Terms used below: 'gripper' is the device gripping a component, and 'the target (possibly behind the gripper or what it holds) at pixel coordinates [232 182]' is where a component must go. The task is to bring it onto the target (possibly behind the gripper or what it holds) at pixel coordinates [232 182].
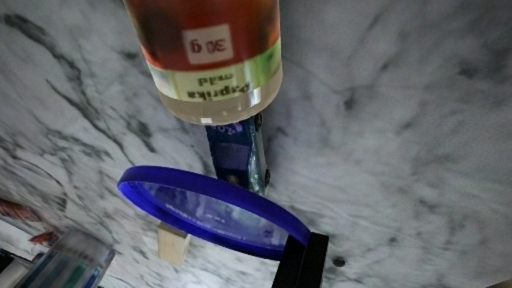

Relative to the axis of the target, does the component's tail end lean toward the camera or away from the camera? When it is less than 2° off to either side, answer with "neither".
away
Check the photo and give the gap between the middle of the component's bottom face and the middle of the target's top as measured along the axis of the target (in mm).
18.9 mm
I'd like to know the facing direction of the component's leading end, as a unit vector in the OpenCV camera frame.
[0.30, -0.82, 0.49]
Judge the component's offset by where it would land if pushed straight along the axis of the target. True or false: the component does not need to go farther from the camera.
False
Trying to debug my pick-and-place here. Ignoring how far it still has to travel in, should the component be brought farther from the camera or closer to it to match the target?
Farther
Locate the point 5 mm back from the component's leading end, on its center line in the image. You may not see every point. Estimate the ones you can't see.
[214, 222]
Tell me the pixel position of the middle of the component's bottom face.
[218, 212]
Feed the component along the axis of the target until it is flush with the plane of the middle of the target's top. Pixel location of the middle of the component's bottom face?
[232, 180]
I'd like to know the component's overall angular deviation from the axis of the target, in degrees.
14°
